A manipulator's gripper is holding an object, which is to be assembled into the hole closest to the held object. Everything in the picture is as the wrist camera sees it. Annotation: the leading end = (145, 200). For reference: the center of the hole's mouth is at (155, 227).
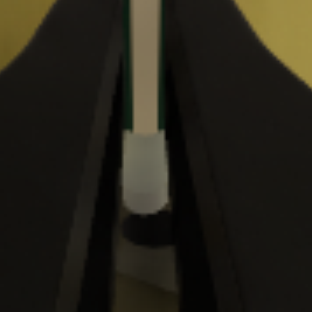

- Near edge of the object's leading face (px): (144, 217)
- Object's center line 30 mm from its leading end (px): (144, 53)
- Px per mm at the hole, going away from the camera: 3.8
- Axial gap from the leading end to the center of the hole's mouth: 3.2 mm
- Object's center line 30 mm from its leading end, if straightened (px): (144, 20)
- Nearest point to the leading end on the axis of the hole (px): (155, 210)
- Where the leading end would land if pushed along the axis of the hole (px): (145, 217)
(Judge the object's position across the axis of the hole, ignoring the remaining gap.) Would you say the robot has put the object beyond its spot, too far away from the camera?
Yes
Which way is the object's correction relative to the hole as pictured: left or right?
Right
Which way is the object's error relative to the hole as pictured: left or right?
Left
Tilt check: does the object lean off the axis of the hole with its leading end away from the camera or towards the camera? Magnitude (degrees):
Away, 16 degrees
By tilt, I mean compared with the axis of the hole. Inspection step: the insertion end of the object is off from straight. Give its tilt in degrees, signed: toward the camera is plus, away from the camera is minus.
-16°
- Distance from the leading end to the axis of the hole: 3.1 mm
